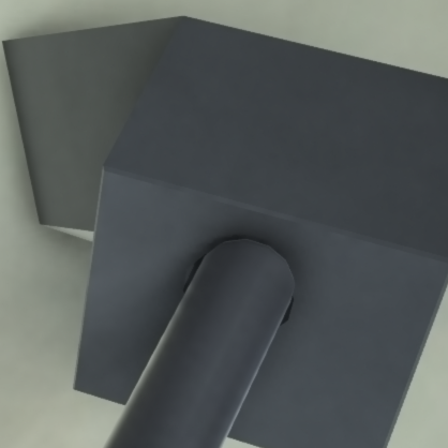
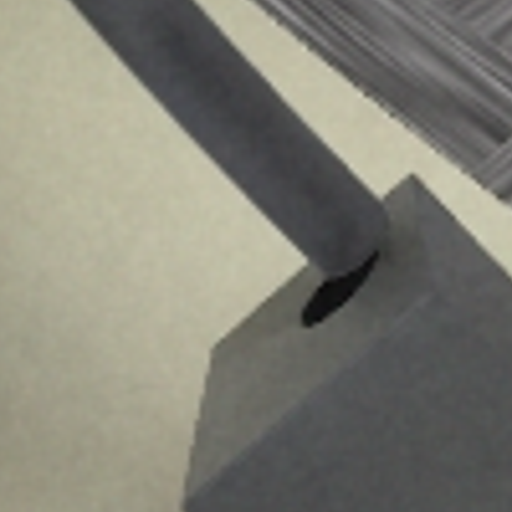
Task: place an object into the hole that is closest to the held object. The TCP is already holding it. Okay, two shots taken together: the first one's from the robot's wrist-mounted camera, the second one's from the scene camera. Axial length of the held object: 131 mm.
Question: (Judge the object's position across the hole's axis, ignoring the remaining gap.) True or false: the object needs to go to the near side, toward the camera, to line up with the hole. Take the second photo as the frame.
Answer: False

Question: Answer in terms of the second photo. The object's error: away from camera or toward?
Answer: Toward the camera.

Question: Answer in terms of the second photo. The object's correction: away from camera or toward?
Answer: Away from the camera.

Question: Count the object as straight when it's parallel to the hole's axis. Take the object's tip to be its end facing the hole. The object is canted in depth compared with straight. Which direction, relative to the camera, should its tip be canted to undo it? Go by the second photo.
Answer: Away from the camera

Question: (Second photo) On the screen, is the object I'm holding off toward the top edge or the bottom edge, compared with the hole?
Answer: top
